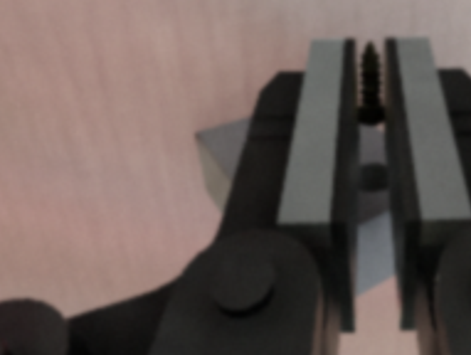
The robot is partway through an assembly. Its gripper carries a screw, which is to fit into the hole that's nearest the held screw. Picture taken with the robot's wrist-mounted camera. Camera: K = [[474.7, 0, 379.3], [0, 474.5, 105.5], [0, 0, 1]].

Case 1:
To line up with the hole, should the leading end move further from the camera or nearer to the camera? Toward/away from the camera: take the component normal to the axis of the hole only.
Further

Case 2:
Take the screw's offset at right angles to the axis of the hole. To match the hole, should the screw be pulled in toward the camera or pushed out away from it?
Pushed out

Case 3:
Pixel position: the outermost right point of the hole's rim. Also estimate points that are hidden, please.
(397, 176)

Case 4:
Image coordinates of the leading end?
(371, 119)

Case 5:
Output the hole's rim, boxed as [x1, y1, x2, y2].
[348, 163, 397, 192]

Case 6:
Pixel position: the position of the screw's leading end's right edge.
(389, 119)

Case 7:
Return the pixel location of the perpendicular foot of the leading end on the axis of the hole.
(372, 105)

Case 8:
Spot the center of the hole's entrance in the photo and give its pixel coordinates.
(373, 176)

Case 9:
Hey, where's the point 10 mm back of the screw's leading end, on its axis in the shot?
(370, 67)

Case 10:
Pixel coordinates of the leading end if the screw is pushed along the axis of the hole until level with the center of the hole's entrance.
(372, 193)

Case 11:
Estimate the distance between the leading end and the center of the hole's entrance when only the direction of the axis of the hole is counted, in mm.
16 mm

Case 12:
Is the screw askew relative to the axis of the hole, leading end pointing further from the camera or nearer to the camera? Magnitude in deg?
Further, 3.9°

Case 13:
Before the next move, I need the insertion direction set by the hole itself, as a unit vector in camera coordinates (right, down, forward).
[0.00, 0.89, 0.45]

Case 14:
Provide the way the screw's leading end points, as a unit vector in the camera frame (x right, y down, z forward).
[0.01, 0.86, 0.51]

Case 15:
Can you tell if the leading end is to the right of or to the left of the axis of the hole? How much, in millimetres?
0 mm
